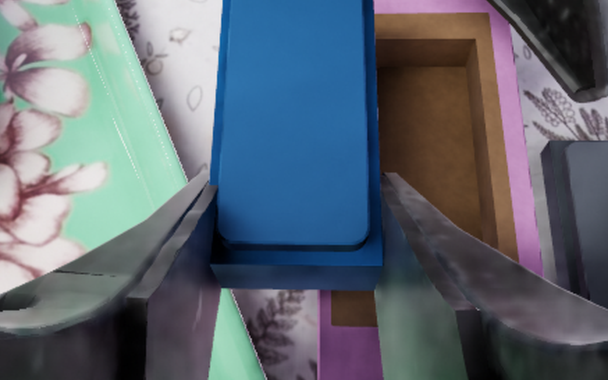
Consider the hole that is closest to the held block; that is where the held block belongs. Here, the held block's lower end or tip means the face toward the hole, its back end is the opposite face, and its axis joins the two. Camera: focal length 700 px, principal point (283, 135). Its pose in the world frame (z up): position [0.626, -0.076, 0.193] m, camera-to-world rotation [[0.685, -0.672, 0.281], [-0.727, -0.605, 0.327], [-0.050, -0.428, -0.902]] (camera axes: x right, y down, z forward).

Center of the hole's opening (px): (417, 154)
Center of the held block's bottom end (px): (298, 144)
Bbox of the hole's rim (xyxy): [345, 38, 503, 291]
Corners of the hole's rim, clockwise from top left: (345, 39), (475, 38), (503, 291), (349, 289)
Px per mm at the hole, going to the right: 4.2
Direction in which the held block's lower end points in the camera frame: [0.04, 0.42, 0.90]
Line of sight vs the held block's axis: 24°
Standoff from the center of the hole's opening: 15.7 mm
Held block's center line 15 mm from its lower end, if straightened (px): (295, 113)
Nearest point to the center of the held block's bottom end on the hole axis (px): (426, 125)
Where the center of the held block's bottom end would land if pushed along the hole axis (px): (300, 172)
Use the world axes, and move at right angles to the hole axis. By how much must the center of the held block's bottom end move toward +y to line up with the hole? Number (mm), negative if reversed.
-17.8
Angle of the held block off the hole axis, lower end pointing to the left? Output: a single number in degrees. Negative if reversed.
0
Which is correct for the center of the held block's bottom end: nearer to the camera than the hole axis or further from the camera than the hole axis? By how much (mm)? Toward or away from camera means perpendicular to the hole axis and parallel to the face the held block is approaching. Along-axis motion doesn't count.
8.5 mm nearer
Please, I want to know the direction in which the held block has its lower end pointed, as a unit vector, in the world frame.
[0.00, 0.01, -1.00]
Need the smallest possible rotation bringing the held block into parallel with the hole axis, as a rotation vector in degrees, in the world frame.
[0, 0, 0]
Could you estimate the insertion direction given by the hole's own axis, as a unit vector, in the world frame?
[0.00, 0.00, -1.00]
